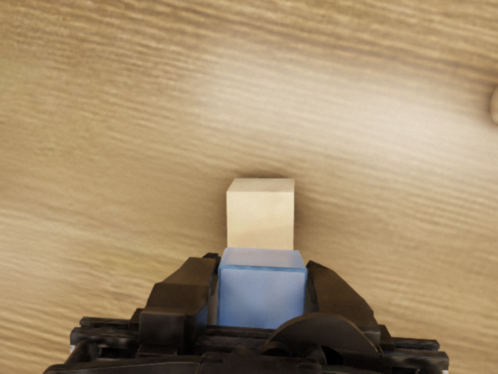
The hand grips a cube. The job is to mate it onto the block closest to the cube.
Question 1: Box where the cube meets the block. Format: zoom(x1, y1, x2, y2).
zoom(110, 104, 380, 374)
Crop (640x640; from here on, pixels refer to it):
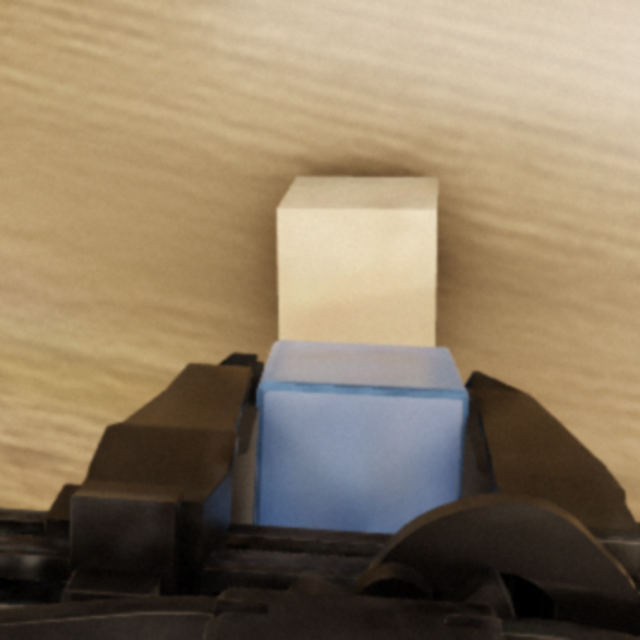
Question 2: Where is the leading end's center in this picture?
(356, 432)
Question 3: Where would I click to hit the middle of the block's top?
(356, 366)
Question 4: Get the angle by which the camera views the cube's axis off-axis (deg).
16°
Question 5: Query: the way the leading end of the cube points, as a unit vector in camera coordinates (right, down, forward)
[0.02, -0.07, 1.00]
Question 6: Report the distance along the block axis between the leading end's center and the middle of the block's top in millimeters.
27.3 mm
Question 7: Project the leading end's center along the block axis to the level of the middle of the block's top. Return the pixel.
(367, 369)
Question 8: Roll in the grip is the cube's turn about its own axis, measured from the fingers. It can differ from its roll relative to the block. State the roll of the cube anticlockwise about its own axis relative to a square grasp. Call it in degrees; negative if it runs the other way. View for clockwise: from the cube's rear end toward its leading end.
1
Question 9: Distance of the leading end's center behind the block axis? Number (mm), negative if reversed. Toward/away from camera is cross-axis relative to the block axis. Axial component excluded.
0.2
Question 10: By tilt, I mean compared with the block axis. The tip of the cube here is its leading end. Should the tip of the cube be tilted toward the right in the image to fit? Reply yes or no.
yes
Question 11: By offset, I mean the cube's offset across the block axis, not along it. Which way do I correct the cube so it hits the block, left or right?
left
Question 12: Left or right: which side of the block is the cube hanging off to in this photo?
right
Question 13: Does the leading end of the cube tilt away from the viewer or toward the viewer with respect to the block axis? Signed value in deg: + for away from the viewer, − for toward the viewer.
10
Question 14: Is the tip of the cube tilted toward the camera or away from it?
away
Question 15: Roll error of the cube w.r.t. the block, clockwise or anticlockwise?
Clockwise
